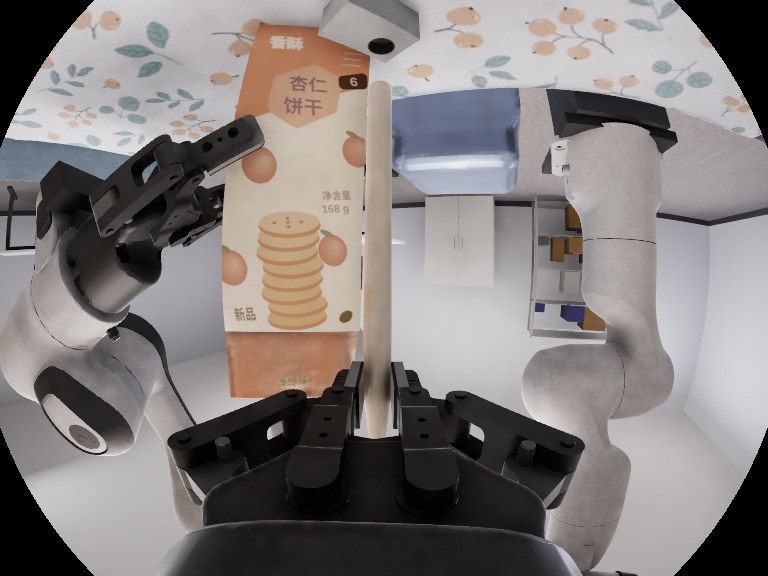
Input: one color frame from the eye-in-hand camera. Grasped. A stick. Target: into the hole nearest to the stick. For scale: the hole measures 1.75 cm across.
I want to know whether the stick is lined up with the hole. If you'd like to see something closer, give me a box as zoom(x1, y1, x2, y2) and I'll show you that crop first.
zoom(300, 0, 450, 150)
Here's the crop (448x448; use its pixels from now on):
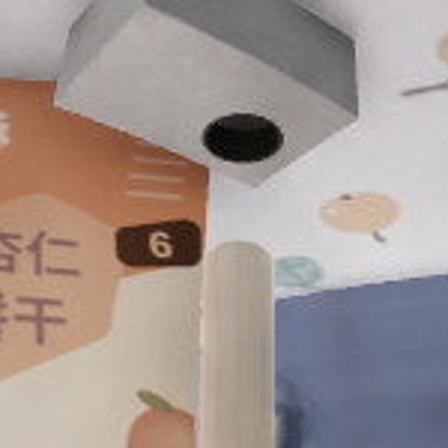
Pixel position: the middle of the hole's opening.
x=242, y=139
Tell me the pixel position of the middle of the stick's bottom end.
x=239, y=253
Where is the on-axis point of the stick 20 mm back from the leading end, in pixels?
x=238, y=318
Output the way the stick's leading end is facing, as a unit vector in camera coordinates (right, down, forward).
[0.01, -1.00, 0.02]
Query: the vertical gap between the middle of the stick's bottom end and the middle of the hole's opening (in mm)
34.7
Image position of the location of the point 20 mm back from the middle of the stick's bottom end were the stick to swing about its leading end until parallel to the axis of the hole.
x=237, y=323
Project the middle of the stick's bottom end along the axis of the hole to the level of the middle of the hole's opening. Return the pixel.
x=243, y=148
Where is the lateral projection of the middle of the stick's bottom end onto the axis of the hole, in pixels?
x=238, y=243
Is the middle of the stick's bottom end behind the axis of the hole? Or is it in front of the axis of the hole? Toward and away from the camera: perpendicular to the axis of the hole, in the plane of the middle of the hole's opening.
Behind
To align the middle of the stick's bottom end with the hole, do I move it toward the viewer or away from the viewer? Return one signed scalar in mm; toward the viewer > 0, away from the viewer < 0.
3.7
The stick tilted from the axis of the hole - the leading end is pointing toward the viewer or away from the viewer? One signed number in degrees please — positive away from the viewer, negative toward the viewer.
6
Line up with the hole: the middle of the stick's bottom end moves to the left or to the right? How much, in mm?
0.3 mm left
